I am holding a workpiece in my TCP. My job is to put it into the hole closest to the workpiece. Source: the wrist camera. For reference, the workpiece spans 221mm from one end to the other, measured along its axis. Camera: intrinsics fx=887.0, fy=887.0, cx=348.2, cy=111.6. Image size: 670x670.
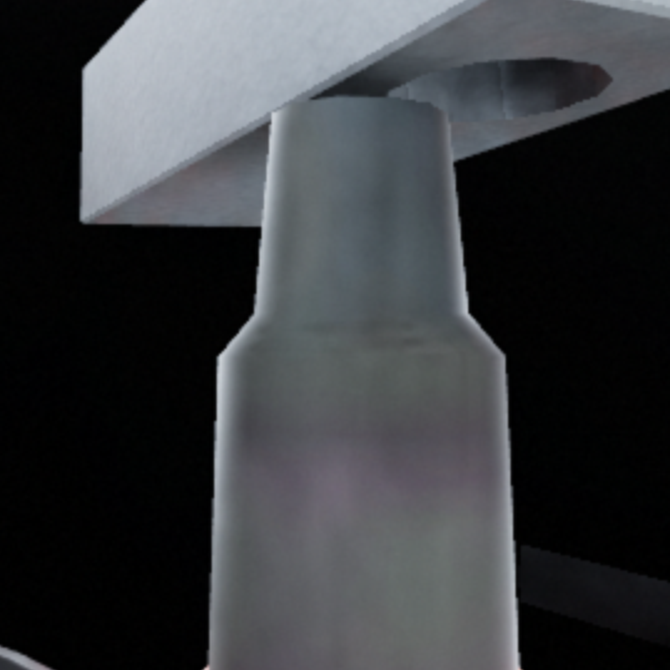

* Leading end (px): (359, 118)
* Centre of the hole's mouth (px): (496, 93)
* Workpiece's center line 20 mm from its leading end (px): (361, 384)
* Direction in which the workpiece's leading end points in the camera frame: [0.00, -0.97, 0.25]
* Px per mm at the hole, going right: 12.1
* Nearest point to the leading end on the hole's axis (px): (499, 121)
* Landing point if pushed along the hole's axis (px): (357, 89)

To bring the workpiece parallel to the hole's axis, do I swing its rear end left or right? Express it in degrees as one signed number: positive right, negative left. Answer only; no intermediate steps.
3

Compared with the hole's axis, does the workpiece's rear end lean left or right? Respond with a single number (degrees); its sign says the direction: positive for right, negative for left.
-3

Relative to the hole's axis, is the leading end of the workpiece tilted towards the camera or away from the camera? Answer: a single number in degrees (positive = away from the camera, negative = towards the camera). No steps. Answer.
0

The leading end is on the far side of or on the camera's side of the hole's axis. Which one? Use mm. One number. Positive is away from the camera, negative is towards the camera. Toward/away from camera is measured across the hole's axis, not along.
-4.9

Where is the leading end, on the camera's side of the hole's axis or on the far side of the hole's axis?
Camera's side
